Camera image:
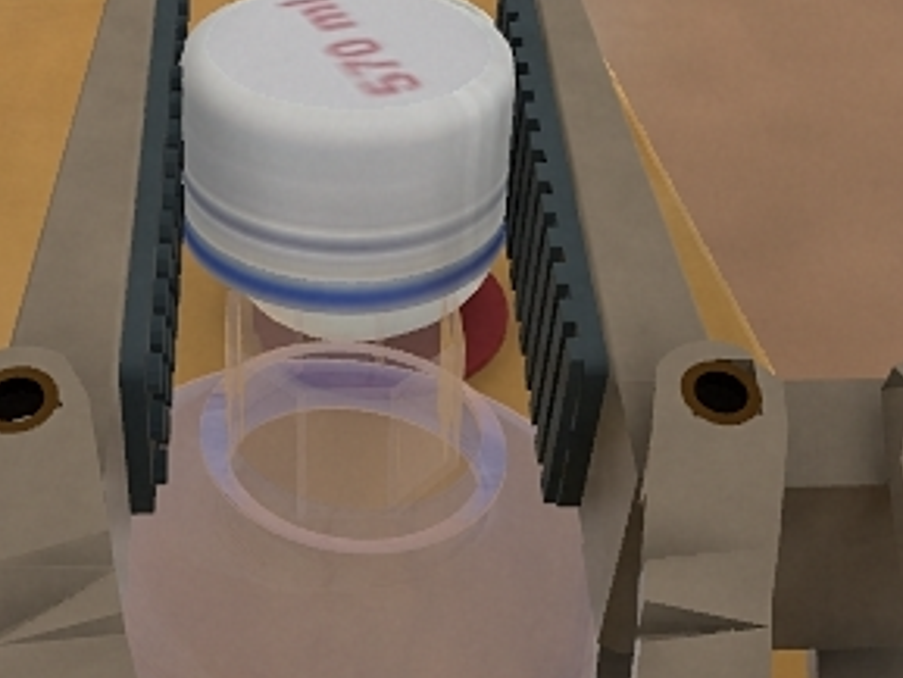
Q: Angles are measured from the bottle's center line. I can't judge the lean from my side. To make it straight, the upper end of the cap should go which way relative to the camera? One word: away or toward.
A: toward
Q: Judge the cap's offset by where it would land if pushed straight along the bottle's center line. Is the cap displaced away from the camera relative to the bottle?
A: No
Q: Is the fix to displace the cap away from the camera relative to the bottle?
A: Yes
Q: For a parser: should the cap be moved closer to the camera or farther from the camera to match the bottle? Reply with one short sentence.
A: It should be moved farther from the camera.
